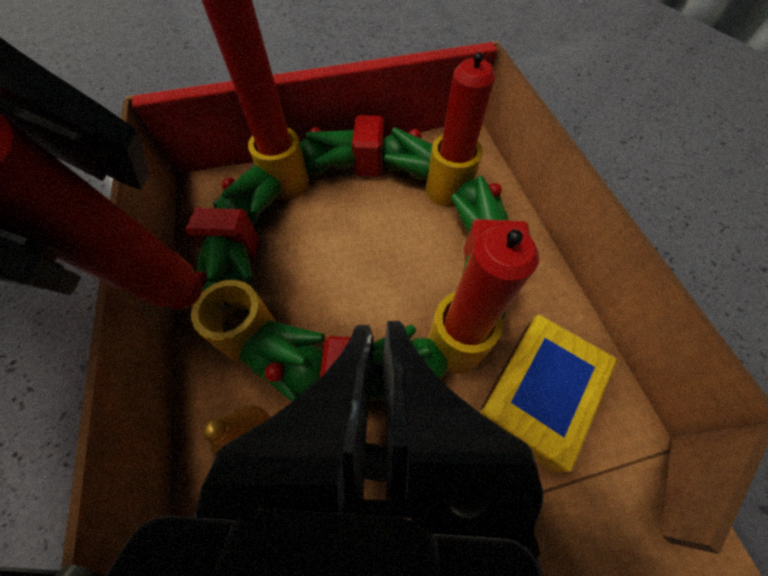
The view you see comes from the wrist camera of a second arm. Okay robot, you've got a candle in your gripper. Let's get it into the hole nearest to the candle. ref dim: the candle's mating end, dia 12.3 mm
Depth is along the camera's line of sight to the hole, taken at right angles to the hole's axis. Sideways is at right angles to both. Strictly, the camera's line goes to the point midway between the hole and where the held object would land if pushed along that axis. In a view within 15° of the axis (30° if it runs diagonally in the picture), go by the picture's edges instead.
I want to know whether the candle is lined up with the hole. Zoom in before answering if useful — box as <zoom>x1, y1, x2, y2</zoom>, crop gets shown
<zoom>100, 130, 330, 360</zoom>
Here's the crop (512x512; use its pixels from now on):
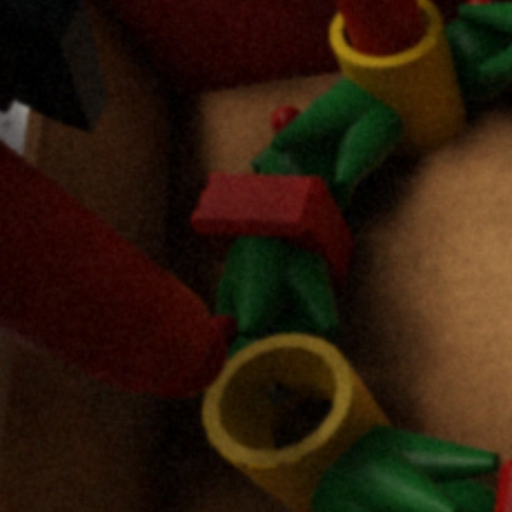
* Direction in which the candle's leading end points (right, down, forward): [-0.01, 0.33, 0.94]
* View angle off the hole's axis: 34 degrees
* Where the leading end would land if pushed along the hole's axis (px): [227, 396]
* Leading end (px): [189, 360]
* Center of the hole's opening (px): [278, 396]
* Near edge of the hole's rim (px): [314, 432]
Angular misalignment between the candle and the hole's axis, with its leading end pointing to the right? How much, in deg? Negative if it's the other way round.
6
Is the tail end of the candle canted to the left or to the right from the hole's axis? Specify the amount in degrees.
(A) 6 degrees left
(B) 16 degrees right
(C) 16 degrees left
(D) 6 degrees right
A
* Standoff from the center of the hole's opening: 13 mm
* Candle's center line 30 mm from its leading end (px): [51, 274]
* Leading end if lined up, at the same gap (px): [244, 360]
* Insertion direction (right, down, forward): [0.00, 0.47, 0.88]
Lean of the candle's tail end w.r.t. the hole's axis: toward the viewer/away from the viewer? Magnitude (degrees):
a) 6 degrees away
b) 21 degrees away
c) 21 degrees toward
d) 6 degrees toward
d
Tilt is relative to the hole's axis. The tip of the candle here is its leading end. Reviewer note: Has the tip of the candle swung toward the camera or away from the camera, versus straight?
The tip has swung 6° away from the camera.
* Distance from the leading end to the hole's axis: 8 mm
